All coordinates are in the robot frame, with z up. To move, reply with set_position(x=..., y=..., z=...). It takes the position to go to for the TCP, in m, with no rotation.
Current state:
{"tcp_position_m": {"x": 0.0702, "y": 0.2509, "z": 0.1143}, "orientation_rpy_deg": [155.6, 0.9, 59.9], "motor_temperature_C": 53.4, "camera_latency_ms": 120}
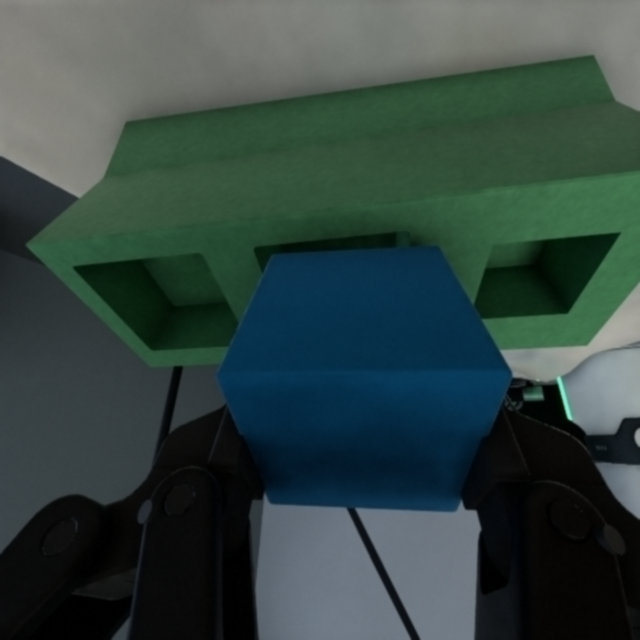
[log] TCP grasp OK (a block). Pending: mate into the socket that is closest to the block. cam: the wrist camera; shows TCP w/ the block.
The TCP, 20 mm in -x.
set_position(x=0.0502, y=0.2509, z=0.1143)
